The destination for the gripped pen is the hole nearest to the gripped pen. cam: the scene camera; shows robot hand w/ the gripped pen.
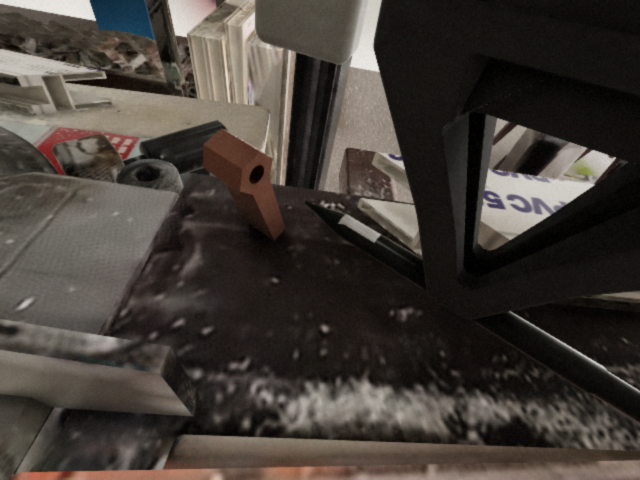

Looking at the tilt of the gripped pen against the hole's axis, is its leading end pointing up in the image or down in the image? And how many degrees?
1 degree down

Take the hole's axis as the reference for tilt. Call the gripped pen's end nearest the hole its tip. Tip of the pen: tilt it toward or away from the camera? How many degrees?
Toward, 4°

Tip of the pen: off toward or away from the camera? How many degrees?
Away, 4°

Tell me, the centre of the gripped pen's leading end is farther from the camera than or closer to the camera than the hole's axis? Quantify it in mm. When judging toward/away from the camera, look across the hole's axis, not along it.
9 mm farther

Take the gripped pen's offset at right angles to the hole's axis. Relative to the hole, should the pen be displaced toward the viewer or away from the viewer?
Toward the viewer

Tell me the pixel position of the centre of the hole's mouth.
[256, 174]

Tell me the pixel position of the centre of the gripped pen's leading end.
[305, 202]

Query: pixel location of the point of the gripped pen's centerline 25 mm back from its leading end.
[357, 234]

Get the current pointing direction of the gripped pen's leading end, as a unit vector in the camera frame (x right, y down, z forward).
[-0.78, -0.51, 0.36]

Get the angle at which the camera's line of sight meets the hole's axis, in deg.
57

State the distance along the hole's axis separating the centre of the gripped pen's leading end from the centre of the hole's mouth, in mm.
19

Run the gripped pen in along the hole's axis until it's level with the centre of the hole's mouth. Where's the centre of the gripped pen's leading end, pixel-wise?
[269, 179]

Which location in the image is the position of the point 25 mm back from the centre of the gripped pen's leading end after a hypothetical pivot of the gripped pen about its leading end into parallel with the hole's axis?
[357, 235]
